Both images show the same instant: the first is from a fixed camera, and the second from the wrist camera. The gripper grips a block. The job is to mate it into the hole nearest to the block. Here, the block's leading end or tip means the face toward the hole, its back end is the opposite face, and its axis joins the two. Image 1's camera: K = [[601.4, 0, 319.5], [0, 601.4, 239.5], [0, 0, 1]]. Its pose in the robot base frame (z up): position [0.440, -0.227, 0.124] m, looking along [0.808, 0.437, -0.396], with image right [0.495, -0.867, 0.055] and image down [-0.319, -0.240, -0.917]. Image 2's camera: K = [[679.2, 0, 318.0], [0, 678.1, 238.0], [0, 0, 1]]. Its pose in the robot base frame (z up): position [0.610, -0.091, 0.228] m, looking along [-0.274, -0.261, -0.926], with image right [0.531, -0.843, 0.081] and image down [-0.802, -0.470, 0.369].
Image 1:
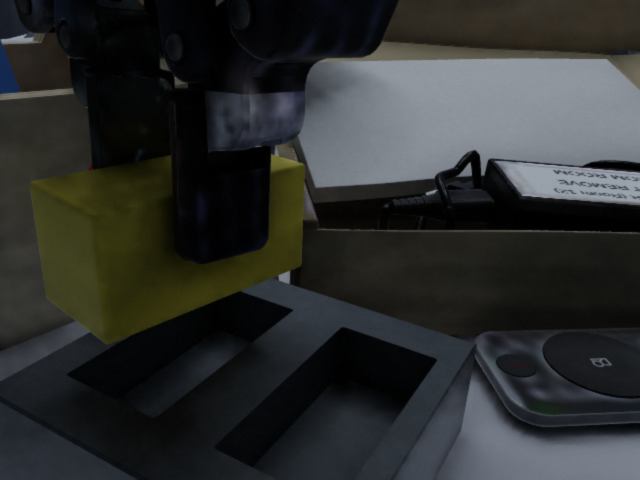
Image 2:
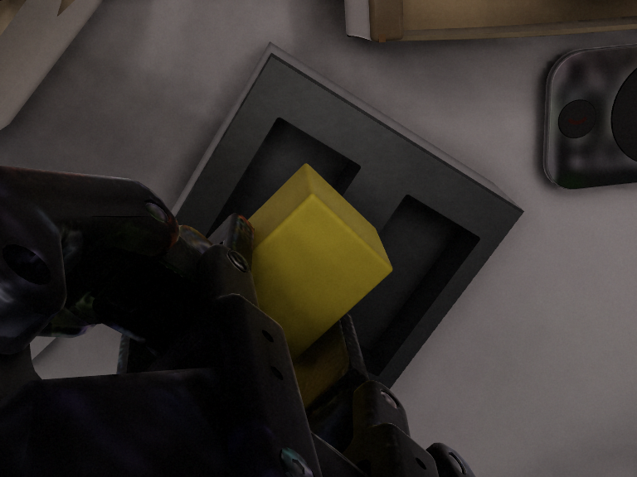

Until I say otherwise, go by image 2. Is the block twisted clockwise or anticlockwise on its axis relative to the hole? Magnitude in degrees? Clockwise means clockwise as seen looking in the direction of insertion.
clockwise, 13°

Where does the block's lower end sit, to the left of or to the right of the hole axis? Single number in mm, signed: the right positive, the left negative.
-0.7

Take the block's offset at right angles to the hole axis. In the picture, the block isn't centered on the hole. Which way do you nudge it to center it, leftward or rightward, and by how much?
Rightward, 0.7 mm

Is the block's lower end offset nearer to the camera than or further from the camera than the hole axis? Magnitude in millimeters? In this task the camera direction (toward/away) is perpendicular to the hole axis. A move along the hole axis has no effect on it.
further, 5.5 mm

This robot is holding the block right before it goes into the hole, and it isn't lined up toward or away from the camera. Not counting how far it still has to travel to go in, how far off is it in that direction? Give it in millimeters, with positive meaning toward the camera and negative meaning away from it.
-5.5 mm

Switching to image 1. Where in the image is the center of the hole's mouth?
(191, 338)

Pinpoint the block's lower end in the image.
(183, 281)

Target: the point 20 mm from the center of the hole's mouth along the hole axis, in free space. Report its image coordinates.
(189, 274)

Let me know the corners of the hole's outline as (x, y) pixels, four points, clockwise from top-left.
(65, 374), (217, 283), (294, 309), (154, 418)

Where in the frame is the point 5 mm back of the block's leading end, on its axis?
(182, 264)

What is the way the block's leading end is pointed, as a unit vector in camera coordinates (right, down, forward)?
[-0.04, 0.92, 0.38]

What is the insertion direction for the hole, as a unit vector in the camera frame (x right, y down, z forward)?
[-0.05, 0.92, 0.40]

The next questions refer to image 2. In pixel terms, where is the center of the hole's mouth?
(269, 222)

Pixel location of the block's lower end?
(268, 266)

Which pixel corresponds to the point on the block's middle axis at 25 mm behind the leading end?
(269, 306)

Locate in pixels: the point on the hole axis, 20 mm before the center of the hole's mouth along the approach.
(270, 247)

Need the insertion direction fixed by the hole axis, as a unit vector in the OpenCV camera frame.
[-0.08, -0.37, 0.93]

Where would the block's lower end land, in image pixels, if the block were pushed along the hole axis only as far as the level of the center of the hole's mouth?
(268, 239)

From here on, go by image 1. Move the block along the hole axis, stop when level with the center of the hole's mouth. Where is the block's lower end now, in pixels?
(186, 350)
